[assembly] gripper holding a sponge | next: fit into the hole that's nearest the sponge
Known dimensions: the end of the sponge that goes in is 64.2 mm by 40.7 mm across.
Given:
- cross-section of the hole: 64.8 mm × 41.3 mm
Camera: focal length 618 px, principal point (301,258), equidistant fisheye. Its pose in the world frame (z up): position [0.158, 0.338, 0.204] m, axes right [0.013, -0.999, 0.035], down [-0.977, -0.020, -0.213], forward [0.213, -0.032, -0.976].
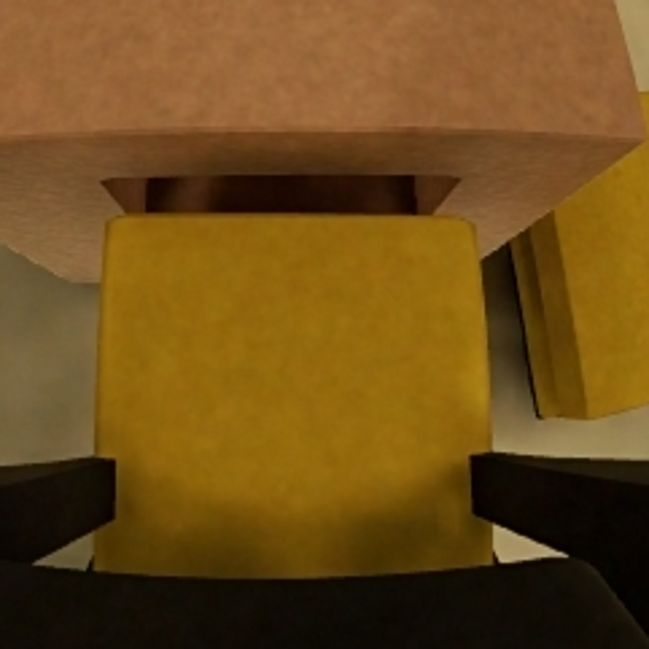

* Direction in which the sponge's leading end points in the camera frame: [-0.01, -0.96, 0.29]
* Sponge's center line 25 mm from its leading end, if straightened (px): (291,372)

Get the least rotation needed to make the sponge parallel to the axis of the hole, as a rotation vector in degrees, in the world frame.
[0, -4, 1]
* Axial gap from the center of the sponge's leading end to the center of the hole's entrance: 0.008 m
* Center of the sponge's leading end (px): (289,244)
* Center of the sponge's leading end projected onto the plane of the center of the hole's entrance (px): (289,207)
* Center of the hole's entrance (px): (280,209)

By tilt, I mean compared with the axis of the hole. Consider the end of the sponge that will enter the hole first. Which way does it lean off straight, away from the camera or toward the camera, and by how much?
Away from the camera, 4°

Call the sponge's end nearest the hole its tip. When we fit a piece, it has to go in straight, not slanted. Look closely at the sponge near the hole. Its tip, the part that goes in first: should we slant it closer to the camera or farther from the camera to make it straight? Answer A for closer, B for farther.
A
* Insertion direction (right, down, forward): [-0.02, -0.98, 0.21]
